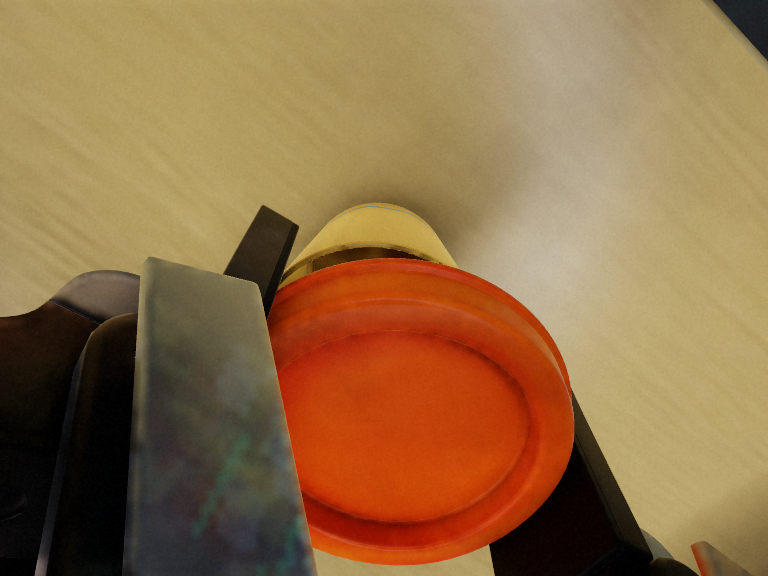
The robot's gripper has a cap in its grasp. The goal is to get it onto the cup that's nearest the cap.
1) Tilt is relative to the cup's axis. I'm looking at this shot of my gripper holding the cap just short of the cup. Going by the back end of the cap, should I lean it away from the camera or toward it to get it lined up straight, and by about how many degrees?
Toward the camera, 11.5°
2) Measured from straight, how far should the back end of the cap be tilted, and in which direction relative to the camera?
11.5°, toward the camera
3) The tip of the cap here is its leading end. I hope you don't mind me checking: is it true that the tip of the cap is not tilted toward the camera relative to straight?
No
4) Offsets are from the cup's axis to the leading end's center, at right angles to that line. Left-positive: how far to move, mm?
2.0 mm
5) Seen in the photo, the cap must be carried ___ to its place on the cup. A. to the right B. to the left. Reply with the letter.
B
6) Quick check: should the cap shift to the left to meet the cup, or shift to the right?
It should shift to the left.
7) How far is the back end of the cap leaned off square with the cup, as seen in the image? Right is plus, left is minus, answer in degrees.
-3.1°
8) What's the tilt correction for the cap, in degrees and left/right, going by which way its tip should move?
3.1° left
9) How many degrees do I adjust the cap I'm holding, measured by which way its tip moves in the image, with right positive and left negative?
-3.1°
